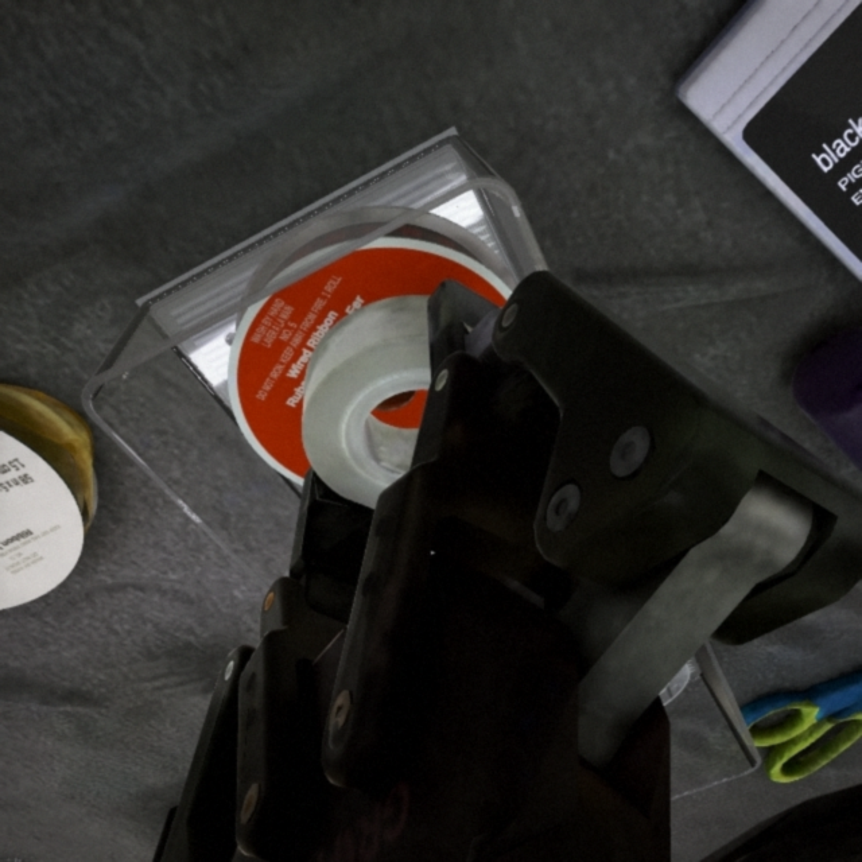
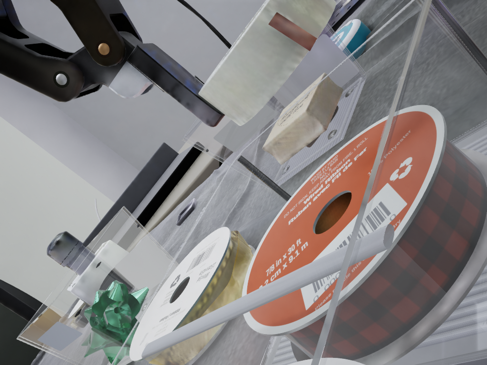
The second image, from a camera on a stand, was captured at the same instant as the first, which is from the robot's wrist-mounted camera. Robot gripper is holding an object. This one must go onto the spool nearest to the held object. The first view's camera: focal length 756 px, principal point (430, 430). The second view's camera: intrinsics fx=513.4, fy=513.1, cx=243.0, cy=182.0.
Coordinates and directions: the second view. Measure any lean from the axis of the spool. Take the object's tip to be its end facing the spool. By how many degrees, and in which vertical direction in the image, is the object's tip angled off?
3° up

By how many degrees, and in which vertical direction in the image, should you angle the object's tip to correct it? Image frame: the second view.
3° down
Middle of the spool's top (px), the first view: (387, 386)
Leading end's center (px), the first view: (419, 389)
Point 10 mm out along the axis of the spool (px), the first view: (389, 404)
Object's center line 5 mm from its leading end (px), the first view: (421, 401)
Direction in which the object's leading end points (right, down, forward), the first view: [-0.10, -0.63, 0.77]
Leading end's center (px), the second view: (286, 64)
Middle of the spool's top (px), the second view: (331, 211)
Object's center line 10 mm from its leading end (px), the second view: (264, 46)
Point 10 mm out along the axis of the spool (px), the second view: (310, 194)
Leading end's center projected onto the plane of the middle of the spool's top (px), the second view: (380, 147)
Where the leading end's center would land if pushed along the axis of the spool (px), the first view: (403, 304)
